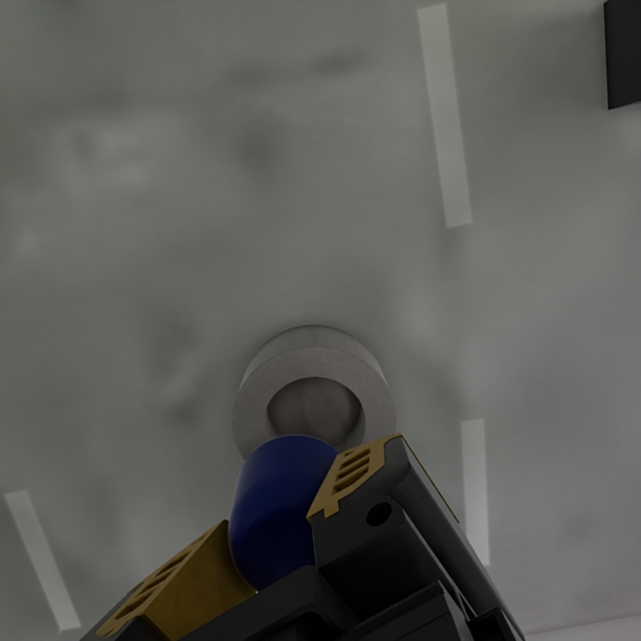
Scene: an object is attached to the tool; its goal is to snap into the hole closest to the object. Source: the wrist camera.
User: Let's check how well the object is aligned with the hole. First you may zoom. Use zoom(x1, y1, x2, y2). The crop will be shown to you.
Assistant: zoom(140, 350, 390, 600)
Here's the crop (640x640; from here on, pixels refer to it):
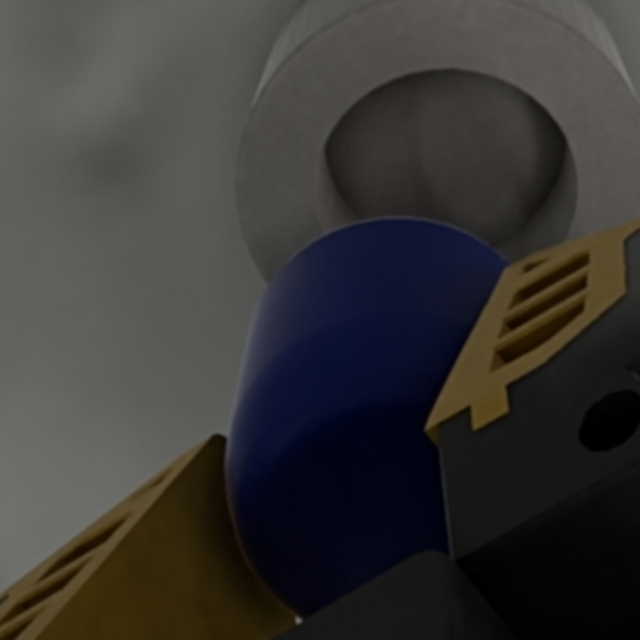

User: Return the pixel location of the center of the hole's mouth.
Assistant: (446,191)

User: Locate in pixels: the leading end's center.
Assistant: (396,342)

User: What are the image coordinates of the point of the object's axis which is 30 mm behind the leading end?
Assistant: (396,479)

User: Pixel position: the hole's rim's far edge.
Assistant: (444,308)

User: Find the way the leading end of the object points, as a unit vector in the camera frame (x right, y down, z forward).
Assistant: [-0.05, -0.25, 0.97]

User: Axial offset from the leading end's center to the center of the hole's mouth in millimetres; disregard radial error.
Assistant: 26.0 mm

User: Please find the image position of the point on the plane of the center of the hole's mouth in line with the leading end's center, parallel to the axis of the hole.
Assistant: (400,253)

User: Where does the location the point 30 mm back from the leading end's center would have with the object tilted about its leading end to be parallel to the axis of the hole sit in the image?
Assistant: (389,480)

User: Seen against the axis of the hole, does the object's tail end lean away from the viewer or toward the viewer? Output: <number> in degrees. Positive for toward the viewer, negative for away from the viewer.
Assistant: 0

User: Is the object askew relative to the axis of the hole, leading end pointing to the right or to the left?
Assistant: Left

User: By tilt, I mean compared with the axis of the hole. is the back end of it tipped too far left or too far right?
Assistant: right

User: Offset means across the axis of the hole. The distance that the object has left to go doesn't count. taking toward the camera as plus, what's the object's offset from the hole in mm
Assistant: -11.7 mm

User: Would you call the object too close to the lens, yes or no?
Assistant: No

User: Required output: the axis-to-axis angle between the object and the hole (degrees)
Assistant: 2°
